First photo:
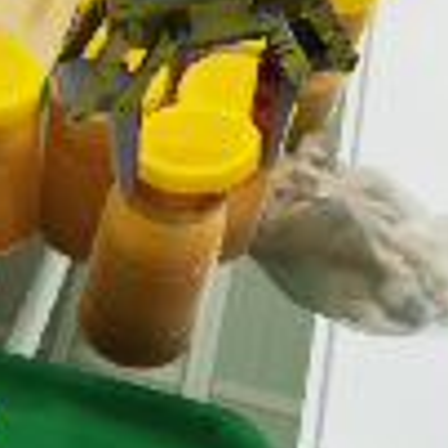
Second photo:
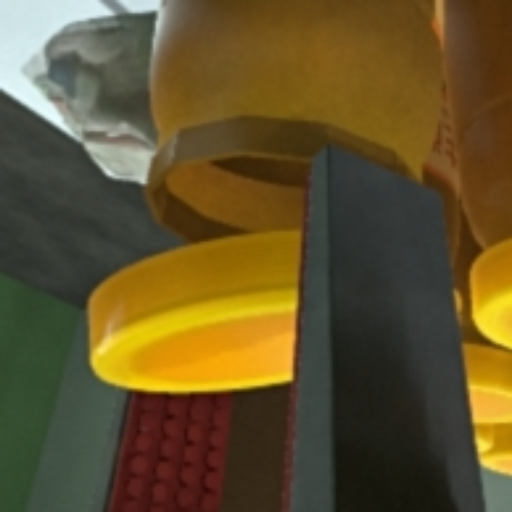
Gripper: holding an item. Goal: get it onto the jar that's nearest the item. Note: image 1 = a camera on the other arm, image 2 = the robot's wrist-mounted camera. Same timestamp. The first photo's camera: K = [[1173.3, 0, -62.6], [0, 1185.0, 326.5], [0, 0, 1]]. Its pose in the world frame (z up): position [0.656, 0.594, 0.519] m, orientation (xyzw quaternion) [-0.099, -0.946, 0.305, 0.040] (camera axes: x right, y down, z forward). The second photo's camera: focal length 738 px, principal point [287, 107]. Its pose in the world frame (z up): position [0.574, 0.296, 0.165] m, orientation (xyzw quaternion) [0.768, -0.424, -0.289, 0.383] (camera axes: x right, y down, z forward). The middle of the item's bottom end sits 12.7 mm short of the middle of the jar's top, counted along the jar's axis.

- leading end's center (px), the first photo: [194, 156]
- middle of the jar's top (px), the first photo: [175, 175]
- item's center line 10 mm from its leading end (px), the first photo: [194, 137]
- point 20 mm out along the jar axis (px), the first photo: [182, 145]
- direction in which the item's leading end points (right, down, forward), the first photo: [0.13, 0.74, 0.66]
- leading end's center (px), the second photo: [253, 294]
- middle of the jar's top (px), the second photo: [282, 221]
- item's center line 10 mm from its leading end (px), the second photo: [260, 348]
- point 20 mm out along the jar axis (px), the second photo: [268, 326]
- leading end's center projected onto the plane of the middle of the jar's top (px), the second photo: [262, 230]
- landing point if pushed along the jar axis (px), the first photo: [189, 174]

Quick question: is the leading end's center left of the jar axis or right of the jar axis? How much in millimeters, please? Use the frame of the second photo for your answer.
3.4 mm left

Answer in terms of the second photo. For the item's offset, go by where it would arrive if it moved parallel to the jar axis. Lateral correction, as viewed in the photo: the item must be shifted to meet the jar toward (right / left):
Right

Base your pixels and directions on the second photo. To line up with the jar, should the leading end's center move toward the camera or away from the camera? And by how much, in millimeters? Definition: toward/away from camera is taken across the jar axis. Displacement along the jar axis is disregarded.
5.9 mm toward

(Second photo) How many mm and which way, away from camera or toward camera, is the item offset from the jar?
5.9 mm away from the camera.

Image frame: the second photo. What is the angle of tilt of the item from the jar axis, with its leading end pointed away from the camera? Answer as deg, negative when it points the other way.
-0.3
